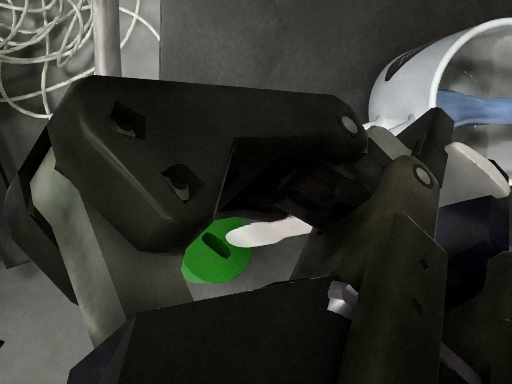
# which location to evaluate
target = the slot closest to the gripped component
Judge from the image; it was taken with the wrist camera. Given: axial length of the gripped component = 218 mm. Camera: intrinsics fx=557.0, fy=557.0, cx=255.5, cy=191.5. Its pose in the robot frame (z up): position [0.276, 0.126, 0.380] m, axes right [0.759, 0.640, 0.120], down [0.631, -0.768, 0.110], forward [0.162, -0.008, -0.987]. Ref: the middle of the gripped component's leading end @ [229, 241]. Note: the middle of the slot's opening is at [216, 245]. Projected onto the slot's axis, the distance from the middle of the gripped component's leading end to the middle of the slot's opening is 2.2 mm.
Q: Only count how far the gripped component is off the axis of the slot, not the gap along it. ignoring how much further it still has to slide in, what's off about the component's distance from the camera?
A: it's too far
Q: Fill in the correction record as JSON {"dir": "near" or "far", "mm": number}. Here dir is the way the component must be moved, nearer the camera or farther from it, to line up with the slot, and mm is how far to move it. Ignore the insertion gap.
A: {"dir": "near", "mm": 7.5}
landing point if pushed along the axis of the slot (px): [228, 241]
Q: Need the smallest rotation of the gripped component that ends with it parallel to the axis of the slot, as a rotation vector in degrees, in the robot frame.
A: [0, 0, 0]
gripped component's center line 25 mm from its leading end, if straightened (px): [241, 238]
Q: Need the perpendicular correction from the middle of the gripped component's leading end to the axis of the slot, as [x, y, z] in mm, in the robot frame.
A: [-4.6, -5.7, 1.9]
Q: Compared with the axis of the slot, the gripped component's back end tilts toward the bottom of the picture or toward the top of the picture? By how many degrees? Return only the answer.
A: 0°
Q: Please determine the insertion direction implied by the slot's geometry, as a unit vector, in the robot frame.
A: [0.02, -0.32, -0.95]
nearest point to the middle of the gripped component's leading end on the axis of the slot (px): [217, 244]
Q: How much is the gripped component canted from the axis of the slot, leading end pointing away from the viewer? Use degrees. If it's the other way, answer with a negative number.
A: 0
